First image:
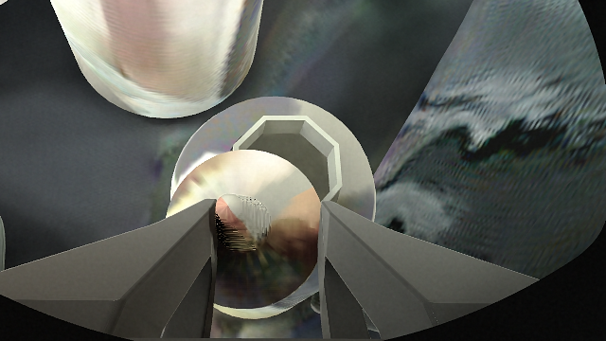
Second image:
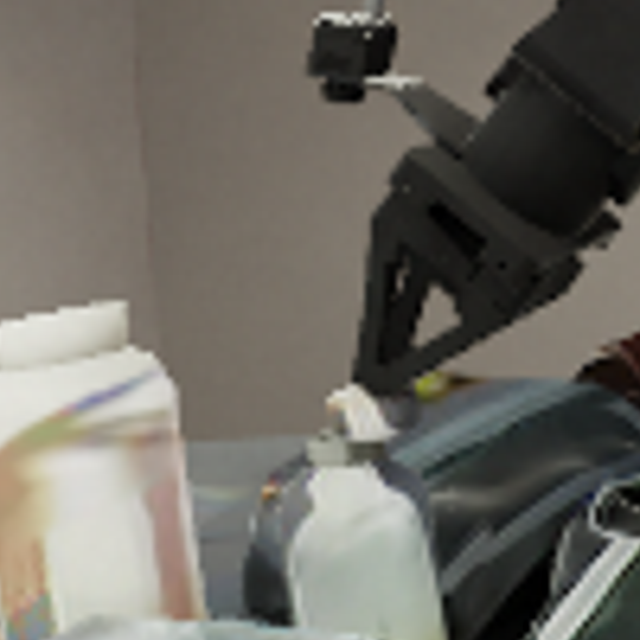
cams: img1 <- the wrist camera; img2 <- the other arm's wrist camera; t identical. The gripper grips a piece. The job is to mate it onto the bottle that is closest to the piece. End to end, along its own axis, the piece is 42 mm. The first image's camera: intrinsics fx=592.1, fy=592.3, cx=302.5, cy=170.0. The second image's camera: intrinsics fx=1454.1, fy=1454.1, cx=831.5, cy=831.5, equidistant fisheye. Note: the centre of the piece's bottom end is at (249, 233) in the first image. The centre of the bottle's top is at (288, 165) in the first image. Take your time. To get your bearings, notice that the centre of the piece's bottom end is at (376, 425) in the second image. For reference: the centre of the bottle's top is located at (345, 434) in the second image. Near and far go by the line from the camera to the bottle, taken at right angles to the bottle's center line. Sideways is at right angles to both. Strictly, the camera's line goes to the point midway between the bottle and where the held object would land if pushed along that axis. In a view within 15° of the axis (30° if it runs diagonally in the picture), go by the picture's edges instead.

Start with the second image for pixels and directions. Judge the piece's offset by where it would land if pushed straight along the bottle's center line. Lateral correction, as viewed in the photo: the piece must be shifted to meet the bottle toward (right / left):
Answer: Left

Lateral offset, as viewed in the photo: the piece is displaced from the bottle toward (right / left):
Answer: Right

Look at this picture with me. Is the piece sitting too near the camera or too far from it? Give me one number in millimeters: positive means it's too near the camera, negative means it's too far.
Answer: +19 mm

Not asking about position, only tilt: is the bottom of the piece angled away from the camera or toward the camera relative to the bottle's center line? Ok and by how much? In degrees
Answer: Away, 11 degrees

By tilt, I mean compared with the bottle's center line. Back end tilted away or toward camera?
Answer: toward
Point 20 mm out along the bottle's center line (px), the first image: (299, 140)
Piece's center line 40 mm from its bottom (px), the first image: (228, 206)
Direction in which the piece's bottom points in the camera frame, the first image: [0.01, 0.23, 0.97]
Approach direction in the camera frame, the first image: [-0.16, 0.29, 0.94]
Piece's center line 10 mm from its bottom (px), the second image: (373, 402)
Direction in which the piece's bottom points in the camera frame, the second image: [-0.03, 0.81, 0.59]
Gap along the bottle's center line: 5 mm
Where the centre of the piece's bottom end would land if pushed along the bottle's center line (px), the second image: (377, 437)
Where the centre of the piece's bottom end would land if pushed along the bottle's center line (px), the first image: (248, 237)
